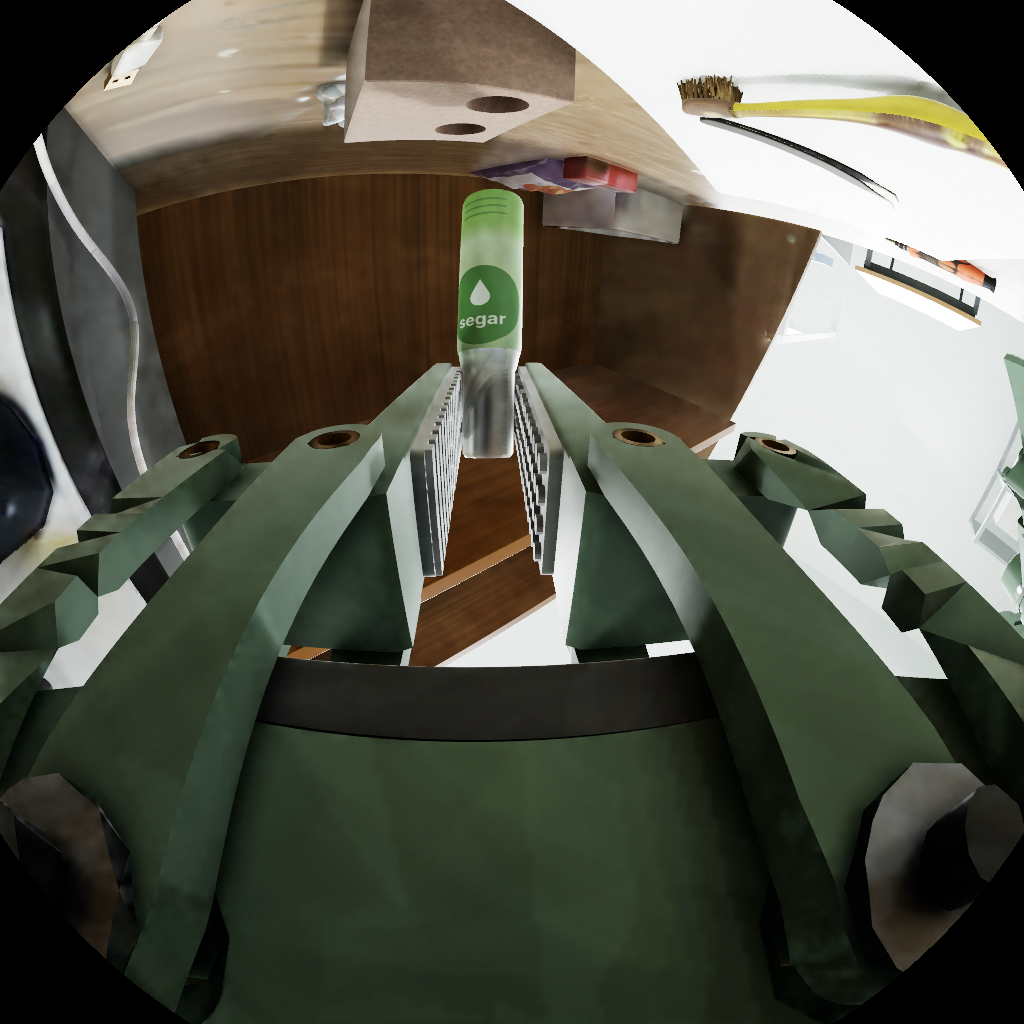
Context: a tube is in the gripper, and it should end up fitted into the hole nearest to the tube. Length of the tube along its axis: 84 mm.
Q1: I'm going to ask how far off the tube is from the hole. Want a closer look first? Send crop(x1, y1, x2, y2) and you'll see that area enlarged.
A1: crop(240, 30, 710, 500)
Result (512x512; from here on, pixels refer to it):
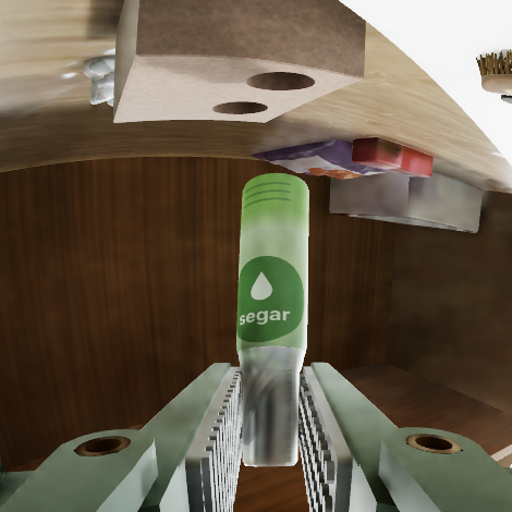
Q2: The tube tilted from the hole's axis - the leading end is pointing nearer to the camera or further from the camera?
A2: further
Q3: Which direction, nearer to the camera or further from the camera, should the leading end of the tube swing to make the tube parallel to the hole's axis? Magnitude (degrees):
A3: 27 degrees nearer
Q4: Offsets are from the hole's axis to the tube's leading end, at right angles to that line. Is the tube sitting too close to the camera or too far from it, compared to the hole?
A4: Too close
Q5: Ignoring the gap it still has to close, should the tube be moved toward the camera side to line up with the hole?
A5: No
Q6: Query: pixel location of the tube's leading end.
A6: [275, 187]
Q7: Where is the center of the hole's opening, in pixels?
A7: [280, 81]
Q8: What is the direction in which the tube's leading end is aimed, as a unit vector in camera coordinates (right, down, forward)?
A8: [0.00, -0.98, -0.19]
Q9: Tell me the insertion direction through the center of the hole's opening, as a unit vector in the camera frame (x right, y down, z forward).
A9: [0.03, -0.79, -0.61]
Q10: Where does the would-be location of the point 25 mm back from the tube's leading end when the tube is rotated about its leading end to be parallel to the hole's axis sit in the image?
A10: [274, 265]
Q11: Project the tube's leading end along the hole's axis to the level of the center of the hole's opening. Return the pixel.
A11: [279, 73]
